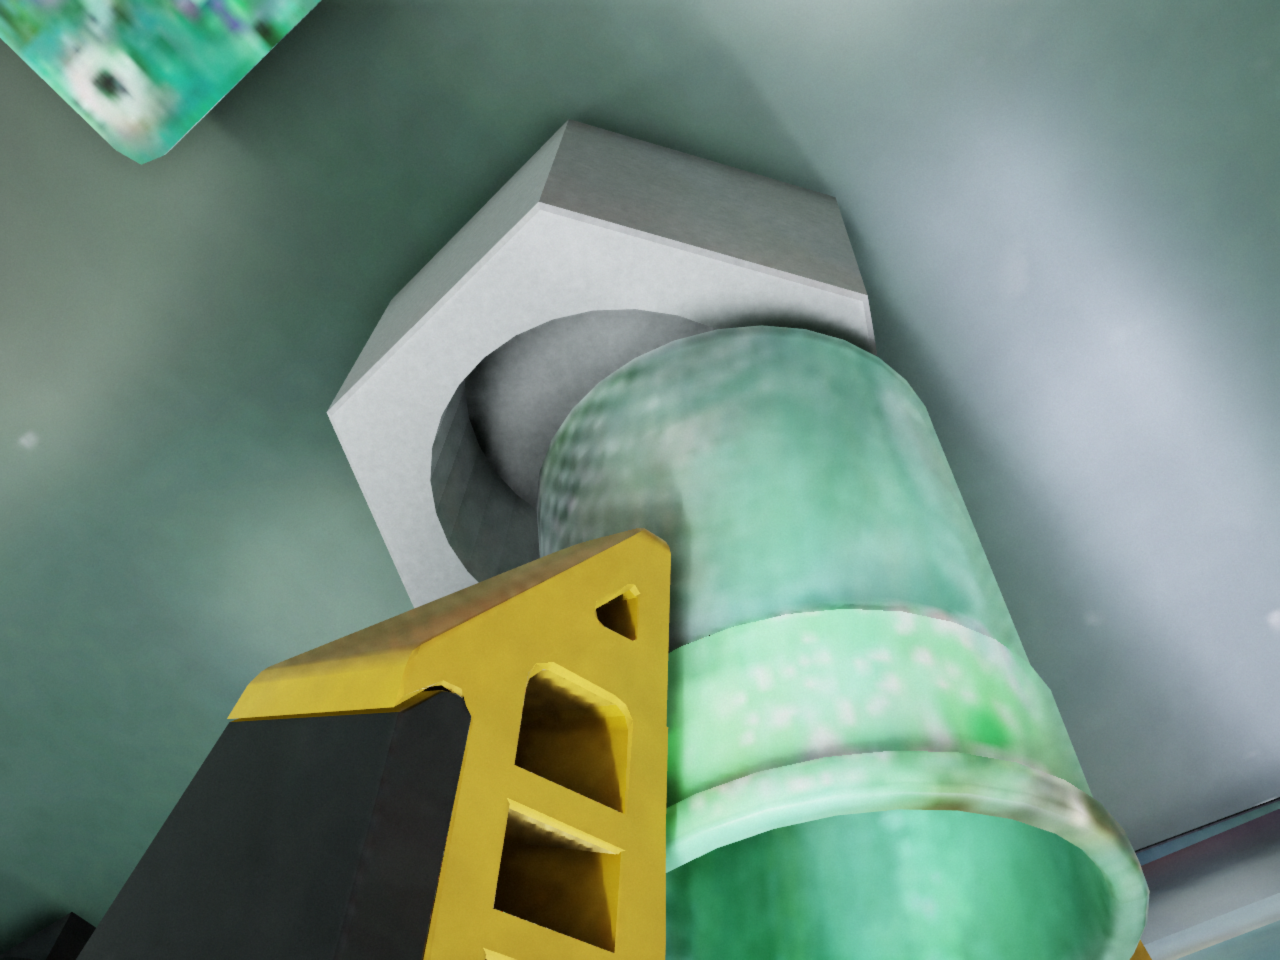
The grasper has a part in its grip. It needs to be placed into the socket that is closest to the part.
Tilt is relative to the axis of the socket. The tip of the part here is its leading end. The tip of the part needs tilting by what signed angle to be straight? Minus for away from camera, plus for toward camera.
-7°

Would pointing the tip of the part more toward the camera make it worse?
Yes

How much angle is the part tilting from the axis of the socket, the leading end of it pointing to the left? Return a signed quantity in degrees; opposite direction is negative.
7

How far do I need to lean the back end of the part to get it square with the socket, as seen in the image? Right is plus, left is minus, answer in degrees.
-7°

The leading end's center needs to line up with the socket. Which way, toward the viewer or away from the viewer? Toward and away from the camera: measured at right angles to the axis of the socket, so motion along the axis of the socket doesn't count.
Away

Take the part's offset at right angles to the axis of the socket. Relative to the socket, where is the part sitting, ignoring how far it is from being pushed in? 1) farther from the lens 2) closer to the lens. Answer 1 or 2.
2
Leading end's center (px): (737, 493)
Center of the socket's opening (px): (627, 492)
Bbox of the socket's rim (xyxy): [430, 310, 825, 644]
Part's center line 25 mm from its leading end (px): (766, 620)
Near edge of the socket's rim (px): (625, 308)
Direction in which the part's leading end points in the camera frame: [-0.08, -0.63, 0.78]
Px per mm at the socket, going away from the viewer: 5.7
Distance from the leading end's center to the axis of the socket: 1.66 cm
